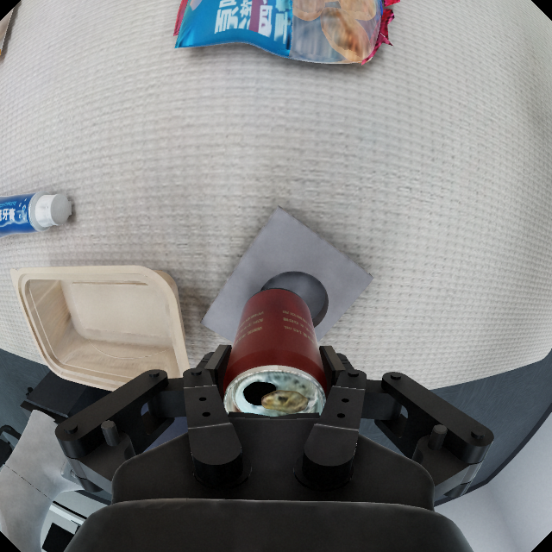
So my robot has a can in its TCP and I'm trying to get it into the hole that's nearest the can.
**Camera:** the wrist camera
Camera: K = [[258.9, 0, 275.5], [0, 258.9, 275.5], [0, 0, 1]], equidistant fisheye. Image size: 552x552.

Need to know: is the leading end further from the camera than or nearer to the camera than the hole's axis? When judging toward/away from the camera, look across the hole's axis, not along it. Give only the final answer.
further
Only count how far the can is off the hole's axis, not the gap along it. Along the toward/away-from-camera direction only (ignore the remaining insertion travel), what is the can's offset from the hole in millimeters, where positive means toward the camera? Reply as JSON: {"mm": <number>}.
{"mm": -3.9}
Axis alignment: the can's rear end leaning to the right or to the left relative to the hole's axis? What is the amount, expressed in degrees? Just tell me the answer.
left, 1 degree
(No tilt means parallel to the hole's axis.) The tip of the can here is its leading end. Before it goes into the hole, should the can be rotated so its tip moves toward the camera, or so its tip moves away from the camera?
It should be rotated so its tip moves toward the camera.
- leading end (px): (275, 319)
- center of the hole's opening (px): (293, 305)
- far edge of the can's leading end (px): (278, 347)
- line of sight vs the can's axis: 29 degrees
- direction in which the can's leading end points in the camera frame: [0.01, -0.33, 0.94]
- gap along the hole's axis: 13.7 mm
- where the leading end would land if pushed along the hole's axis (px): (275, 310)
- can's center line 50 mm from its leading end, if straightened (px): (276, 362)
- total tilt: 2 degrees
